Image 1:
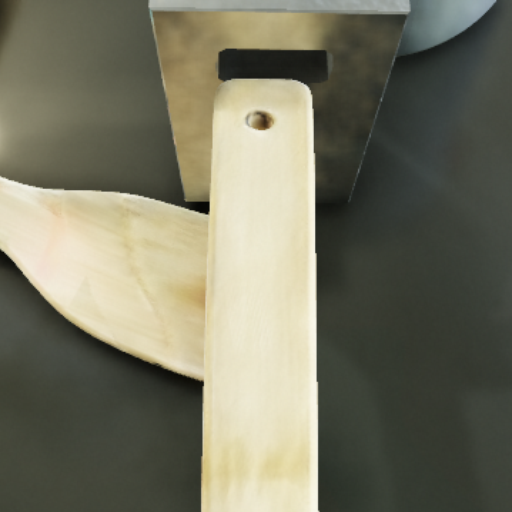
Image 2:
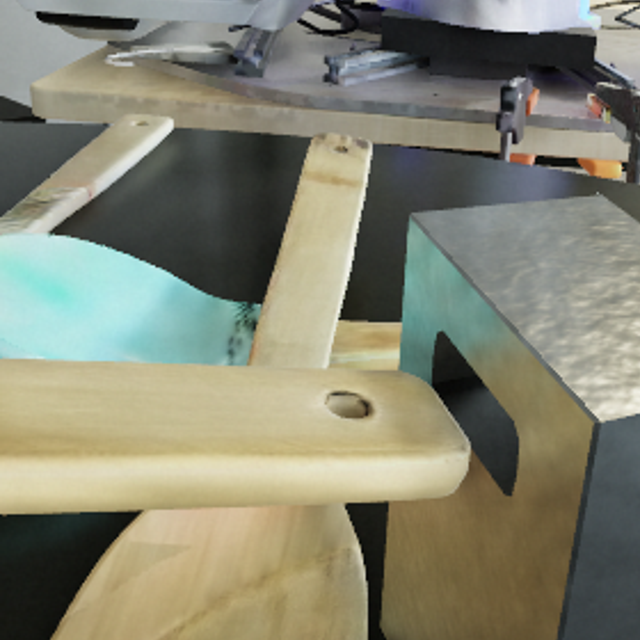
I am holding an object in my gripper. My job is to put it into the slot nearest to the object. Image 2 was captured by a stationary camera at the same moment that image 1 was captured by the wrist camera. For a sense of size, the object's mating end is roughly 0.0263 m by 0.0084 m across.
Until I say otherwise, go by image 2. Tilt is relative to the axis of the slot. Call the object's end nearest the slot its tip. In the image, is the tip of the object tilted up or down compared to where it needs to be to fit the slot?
down
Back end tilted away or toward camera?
toward
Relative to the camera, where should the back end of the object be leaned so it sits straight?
Away from the camera
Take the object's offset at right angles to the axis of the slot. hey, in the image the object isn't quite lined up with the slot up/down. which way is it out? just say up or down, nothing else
down
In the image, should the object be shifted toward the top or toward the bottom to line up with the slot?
Toward the top
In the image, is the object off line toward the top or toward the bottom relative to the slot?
Toward the bottom
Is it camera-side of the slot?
No.
